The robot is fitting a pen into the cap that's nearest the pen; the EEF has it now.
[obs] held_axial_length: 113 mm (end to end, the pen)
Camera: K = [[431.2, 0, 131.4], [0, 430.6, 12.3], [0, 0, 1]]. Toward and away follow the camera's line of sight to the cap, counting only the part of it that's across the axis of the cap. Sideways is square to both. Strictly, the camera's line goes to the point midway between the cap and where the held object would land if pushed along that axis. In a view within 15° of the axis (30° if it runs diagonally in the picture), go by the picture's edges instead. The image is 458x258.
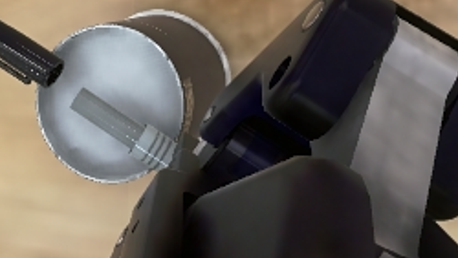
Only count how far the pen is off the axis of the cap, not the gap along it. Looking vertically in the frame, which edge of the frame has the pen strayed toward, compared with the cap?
The bottom edge
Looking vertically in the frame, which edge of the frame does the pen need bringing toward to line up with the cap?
The top edge
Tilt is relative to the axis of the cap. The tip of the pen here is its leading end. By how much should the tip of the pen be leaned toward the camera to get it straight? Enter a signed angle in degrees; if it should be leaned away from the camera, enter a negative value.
-10°
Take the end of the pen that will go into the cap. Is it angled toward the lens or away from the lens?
Toward the lens
